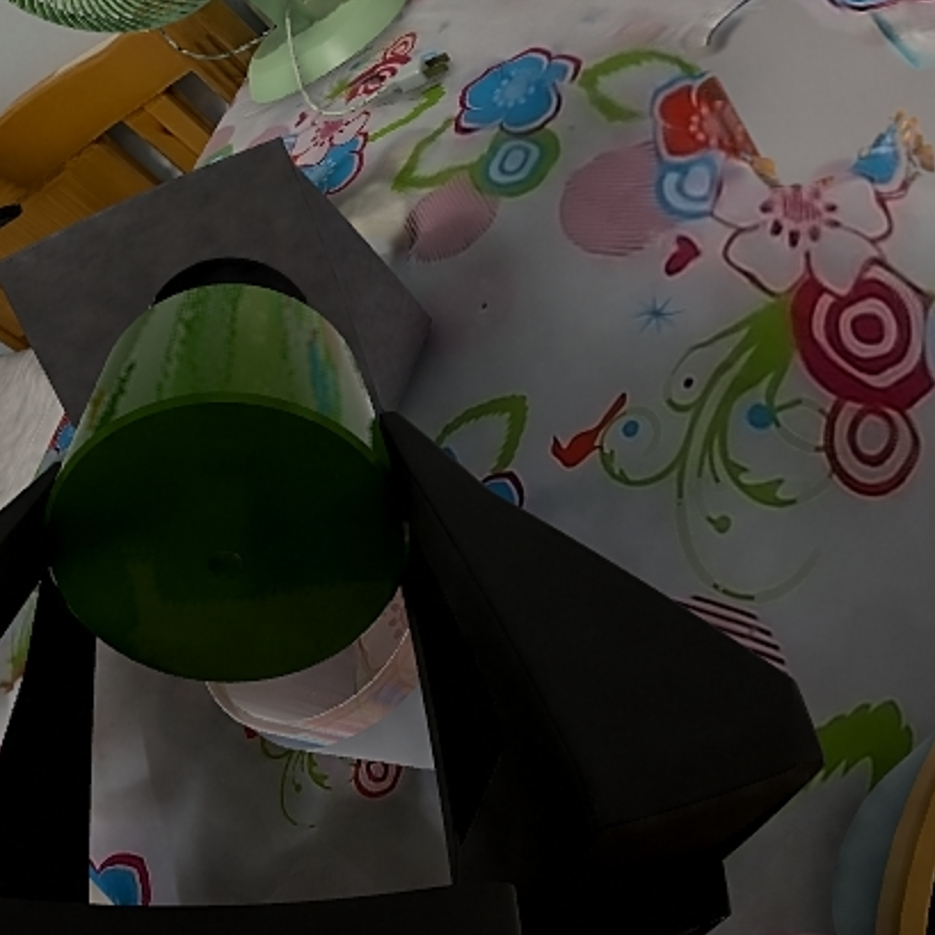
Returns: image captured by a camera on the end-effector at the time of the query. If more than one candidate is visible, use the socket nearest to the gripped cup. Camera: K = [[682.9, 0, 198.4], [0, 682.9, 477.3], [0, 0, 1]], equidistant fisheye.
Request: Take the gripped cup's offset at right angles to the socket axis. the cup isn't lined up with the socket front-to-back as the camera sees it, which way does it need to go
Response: back, away from the camera
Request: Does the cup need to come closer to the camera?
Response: No.
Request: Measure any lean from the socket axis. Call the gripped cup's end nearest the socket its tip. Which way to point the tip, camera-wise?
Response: Away from the camera.
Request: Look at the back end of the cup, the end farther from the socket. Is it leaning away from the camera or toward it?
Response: Away
